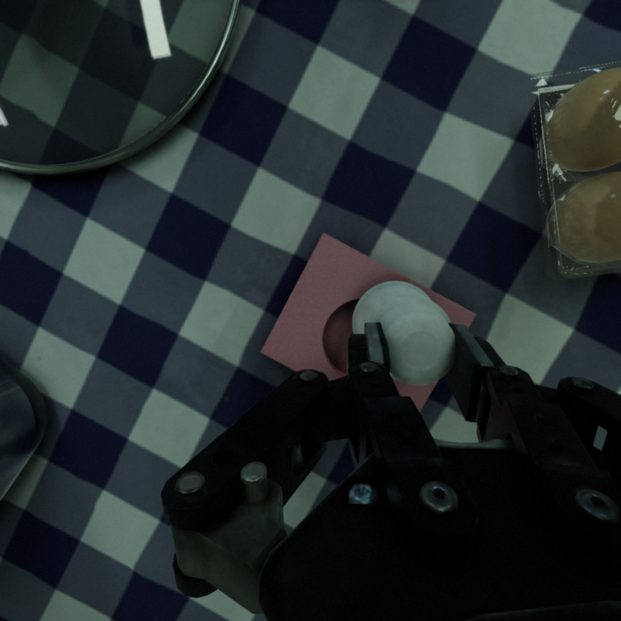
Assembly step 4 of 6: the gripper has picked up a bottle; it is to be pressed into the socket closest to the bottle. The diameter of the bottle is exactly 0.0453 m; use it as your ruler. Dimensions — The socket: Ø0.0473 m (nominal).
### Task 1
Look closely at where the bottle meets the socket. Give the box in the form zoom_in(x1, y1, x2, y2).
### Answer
zoom_in(280, 170, 540, 430)
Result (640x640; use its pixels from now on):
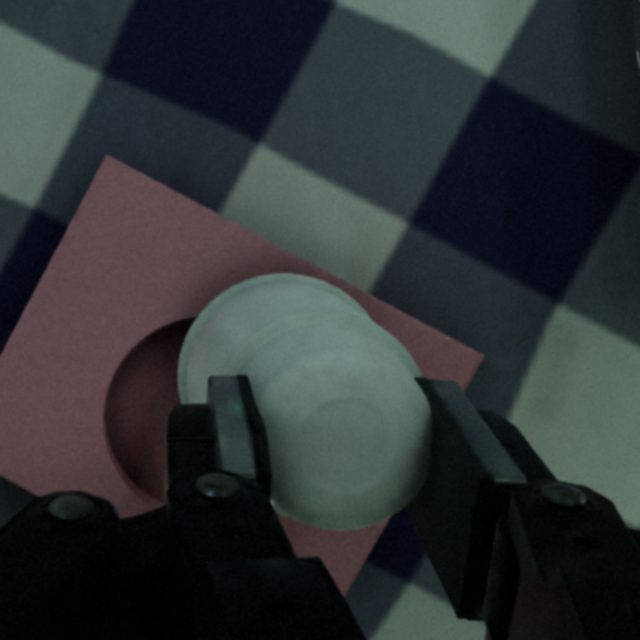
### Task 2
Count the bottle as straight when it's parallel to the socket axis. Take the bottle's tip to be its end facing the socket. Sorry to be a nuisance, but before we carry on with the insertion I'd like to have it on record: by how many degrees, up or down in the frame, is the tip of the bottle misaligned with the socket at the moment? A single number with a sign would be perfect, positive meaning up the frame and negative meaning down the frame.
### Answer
+2°
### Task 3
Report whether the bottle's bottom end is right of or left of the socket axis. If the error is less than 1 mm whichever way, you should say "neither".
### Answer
right
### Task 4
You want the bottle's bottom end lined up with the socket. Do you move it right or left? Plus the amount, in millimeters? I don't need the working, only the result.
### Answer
left, 15.5 mm
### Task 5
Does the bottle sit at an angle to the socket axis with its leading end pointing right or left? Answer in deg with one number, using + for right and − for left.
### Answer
0
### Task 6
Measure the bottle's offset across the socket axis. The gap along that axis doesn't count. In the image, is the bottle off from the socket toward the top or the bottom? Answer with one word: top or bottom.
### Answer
top
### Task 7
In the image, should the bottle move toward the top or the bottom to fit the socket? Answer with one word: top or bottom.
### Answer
bottom
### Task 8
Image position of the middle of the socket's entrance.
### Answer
[207, 420]
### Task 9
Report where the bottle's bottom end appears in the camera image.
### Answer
[280, 375]
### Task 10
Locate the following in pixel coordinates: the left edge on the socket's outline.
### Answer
[103, 419]
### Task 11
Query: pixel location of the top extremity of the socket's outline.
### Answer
[209, 316]
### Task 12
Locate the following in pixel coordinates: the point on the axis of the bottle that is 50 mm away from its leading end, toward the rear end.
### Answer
[320, 418]
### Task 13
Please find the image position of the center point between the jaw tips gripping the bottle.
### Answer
[322, 427]
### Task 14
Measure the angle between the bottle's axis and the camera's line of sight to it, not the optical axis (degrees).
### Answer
11 degrees
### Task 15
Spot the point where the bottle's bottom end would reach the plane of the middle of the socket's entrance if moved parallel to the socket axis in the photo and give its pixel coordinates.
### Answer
[278, 374]
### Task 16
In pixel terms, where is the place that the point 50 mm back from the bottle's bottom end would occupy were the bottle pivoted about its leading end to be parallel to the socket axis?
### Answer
[321, 407]
